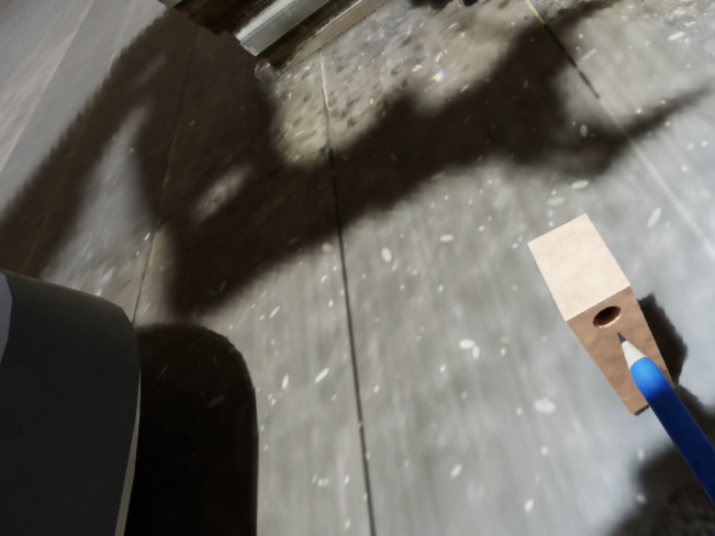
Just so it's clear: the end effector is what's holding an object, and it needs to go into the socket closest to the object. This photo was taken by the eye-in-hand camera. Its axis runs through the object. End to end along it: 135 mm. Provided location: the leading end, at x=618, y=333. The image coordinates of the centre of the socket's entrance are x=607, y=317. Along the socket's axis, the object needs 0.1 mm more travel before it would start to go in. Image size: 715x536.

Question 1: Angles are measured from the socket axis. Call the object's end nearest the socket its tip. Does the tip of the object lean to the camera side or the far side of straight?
It leans to the camera side, by 2°.

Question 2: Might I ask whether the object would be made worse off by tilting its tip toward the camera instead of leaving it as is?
Yes

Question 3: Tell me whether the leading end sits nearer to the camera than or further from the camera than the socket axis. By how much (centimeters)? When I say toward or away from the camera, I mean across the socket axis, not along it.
further, 0.97 cm

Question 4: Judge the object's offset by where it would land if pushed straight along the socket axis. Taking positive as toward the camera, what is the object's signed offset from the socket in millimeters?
-9.7 mm

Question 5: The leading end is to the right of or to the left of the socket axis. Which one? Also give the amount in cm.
right, 0.04 cm

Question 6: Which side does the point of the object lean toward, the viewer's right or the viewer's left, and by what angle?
The viewer's left, 4°

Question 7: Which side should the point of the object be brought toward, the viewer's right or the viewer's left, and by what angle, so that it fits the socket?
The viewer's right, 4°
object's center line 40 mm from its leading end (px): x=697, y=450
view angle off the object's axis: 60°
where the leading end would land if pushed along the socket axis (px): x=617, y=333
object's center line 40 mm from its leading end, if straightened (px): x=686, y=456
